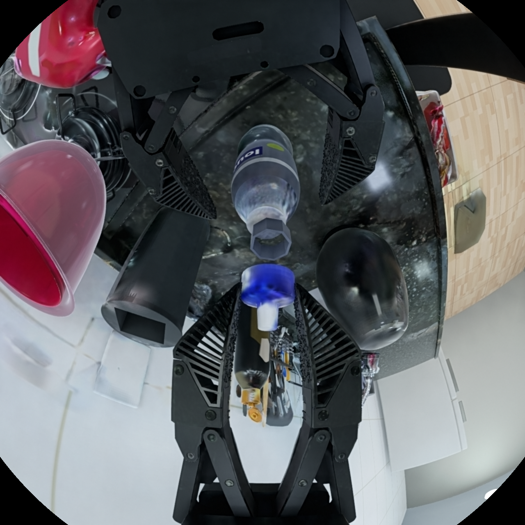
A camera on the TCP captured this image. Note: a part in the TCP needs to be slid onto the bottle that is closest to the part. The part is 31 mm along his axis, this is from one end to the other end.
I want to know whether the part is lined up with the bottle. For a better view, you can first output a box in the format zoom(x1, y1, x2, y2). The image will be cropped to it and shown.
zoom(170, 200, 320, 350)
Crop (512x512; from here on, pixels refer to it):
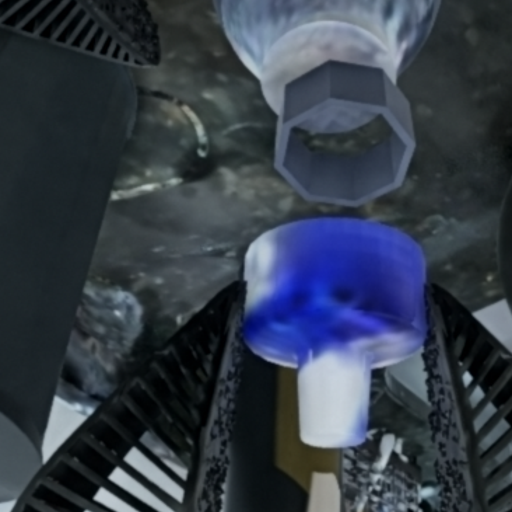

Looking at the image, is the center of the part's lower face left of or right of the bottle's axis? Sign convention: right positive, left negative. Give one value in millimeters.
-1.9

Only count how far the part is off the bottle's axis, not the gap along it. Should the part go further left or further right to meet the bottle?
right

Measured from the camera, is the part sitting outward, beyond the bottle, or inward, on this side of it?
Outward

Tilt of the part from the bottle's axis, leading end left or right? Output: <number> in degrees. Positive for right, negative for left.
+1

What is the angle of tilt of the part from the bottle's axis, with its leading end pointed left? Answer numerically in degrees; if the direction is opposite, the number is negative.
-1

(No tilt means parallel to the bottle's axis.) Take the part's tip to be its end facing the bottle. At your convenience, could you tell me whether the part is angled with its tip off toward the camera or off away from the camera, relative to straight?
Toward

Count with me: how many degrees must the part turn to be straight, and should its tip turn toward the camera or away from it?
16 degrees, away from the camera.

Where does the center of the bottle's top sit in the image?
(343, 155)

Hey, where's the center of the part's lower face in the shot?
(335, 259)

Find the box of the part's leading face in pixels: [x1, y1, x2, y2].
[245, 215, 424, 295]

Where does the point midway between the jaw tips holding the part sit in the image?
(334, 280)

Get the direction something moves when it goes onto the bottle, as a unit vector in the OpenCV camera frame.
[0.01, -0.70, 0.72]

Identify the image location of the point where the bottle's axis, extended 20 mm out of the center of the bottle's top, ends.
(346, 239)

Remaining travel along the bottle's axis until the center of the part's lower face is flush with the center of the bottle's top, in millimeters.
14.4 mm

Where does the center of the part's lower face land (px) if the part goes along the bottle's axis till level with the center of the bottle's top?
(334, 200)

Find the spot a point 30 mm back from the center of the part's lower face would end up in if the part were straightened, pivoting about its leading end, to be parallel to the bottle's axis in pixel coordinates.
(337, 414)
